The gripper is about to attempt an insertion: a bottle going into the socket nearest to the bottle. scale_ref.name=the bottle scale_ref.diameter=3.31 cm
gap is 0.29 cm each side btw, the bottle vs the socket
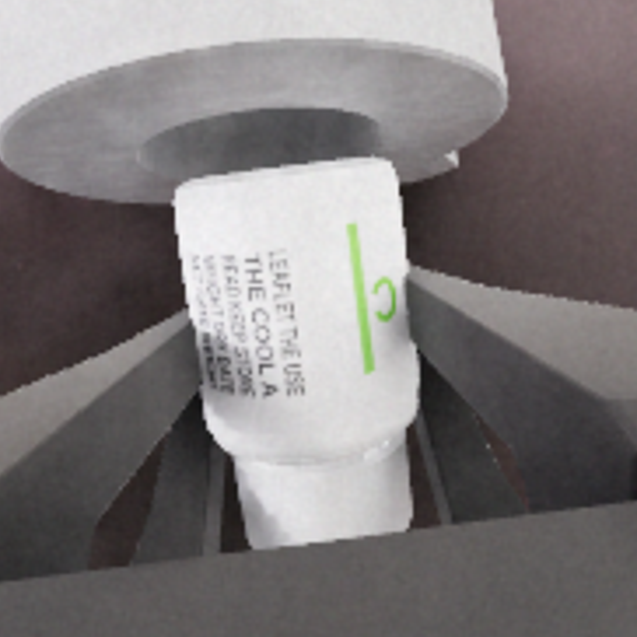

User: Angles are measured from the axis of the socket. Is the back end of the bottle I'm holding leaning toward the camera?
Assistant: No.

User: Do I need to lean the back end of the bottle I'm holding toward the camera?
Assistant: Yes.

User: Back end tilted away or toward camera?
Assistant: away

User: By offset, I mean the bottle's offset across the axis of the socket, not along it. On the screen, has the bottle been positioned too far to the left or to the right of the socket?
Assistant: It has been positioned too far to the right.

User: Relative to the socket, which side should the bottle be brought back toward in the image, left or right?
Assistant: Left

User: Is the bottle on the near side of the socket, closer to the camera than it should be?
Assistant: Yes

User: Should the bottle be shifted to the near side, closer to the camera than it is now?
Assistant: No
